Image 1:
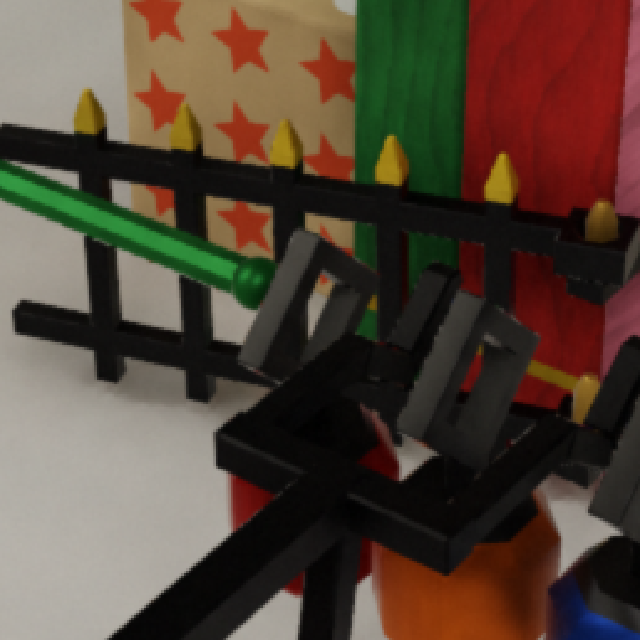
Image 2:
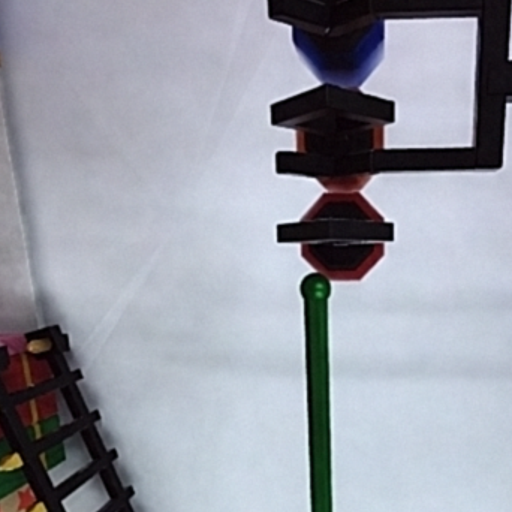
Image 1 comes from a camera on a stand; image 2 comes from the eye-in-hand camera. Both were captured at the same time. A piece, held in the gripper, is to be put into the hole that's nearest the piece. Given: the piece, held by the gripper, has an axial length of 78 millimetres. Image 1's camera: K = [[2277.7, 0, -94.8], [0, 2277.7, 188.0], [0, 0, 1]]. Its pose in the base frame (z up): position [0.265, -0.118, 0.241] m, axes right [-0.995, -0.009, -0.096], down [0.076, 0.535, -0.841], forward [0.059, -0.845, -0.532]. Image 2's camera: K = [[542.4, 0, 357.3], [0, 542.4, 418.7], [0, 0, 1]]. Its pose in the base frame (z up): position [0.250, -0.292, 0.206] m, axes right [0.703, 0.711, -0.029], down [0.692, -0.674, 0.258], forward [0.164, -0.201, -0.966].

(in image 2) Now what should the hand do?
Move the piece 3 mm right and 2 mm towards the camera. Then slide it straight in.
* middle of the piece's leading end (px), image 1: [280, 292]
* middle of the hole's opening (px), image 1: [455, 376]
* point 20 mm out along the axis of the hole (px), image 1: [273, 302]
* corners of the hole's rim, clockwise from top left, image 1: [456, 321], [492, 344], [454, 430], [416, 410]
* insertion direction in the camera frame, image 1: [0.71, 0.30, -0.64]
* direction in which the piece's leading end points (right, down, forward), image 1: [0.70, 0.30, -0.65]
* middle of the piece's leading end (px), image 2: [315, 272]
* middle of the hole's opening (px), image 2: [332, 124]
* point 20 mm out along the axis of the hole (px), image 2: [335, 260]
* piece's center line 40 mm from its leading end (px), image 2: [321, 492]
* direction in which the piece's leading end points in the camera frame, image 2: [-0.01, -0.96, -0.28]
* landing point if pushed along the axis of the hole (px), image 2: [310, 127]
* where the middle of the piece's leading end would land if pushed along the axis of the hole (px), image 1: [477, 372]

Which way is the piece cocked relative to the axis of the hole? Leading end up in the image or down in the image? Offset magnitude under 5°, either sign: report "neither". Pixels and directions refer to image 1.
neither
